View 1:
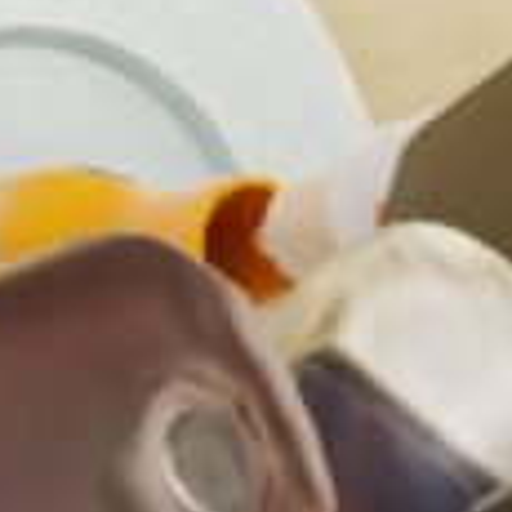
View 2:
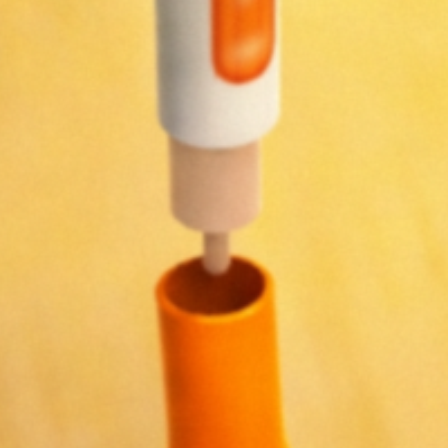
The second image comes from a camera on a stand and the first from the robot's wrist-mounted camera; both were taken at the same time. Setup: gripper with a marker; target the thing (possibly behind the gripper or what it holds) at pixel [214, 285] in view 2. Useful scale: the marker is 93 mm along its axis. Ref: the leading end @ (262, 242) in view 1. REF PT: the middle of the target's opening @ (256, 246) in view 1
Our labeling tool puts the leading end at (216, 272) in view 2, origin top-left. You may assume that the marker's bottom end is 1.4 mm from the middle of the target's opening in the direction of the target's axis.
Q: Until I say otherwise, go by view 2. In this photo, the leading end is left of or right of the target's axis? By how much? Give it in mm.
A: right, 0.3 mm
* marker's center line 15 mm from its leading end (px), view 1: (368, 217)
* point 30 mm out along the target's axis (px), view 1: (464, 221)
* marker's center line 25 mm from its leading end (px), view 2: (211, 37)
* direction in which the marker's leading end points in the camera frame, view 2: [0.00, 0.80, 0.60]
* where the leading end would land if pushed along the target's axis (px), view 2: (217, 285)
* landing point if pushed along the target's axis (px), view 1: (254, 243)
